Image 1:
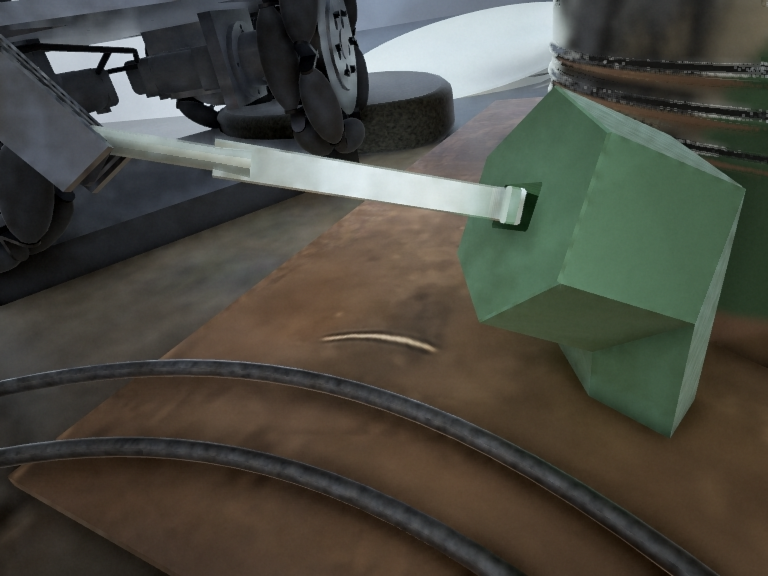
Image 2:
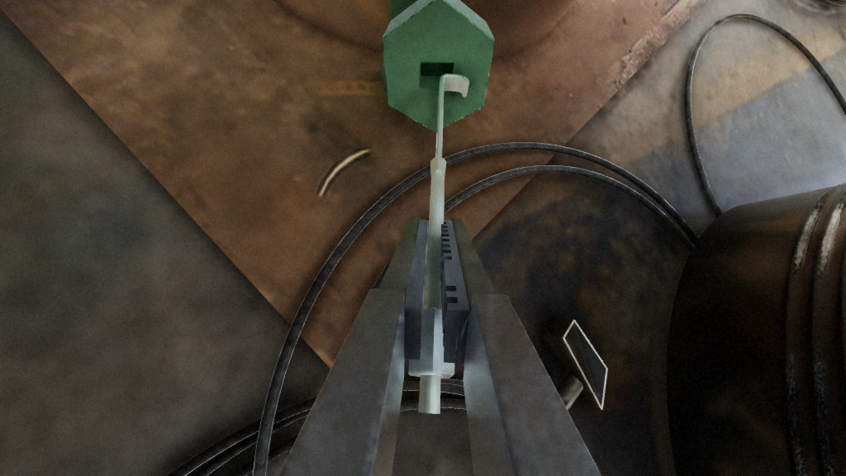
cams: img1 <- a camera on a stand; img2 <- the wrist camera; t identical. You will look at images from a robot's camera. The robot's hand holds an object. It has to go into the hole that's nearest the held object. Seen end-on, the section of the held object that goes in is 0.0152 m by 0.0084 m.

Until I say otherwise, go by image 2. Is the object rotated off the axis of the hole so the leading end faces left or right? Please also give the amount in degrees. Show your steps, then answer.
Leading end at [453, 81]
50 mm back along its center line: [453, 143]
If it were straight, that would be at [457, 127]
The difference has a component of 3.7 px left
At about 2.37 px/mm, that's 3.7 / 2.37 = 1.6 mm
Its rear end leans asin(1.6 / 50) = 2° that way, so its leading end points right
Answer: Right, 2 deg
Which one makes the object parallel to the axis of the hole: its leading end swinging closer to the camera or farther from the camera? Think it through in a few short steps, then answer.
Leading end at [453, 81]
50 mm back along its center line: [453, 143]
If it were straight, that would be at [457, 127]
The difference has a component of 16.4 px farther from the camera
At about 2.21 px/mm, that's 16.4 / 2.21 = 7.4 mm
Its rear end leans asin(7.4 / 50) = 9° that way, so its leading end points closer to the camera
Answer: Farther
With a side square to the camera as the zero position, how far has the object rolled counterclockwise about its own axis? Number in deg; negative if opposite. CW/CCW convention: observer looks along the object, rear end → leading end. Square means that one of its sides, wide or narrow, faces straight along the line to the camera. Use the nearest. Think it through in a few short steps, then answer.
Across its leading end, its midline runs from [442, 80] to [464, 82]
Square to the camera, that would run from [442, 82] to [464, 81]
So it's rolled about 9° clockwise
Answer: -9
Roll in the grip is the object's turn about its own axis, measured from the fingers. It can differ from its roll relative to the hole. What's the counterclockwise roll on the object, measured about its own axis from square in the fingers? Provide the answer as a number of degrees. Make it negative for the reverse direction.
-3
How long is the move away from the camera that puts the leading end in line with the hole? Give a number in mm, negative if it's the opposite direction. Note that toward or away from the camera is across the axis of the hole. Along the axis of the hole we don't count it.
-2.2
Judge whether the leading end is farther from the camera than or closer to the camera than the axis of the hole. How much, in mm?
Farther, 2.2 mm
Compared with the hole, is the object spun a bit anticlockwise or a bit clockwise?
clockwise
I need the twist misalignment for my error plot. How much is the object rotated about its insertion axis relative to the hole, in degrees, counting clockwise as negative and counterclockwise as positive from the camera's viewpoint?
-3°
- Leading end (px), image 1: [515, 206]
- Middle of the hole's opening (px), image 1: [515, 206]
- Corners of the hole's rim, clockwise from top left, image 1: [504, 184], [543, 181], [526, 231], [491, 227]
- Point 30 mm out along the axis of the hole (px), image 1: [412, 170]
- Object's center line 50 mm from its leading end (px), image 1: [311, 173]
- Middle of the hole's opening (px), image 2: [436, 75]
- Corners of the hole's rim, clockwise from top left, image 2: [418, 62], [455, 62], [453, 88], [418, 87]
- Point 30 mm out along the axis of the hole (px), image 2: [436, 98]
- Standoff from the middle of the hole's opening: 4.6 mm
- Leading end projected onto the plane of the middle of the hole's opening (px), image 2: [453, 78]
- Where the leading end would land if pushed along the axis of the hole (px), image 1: [531, 212]
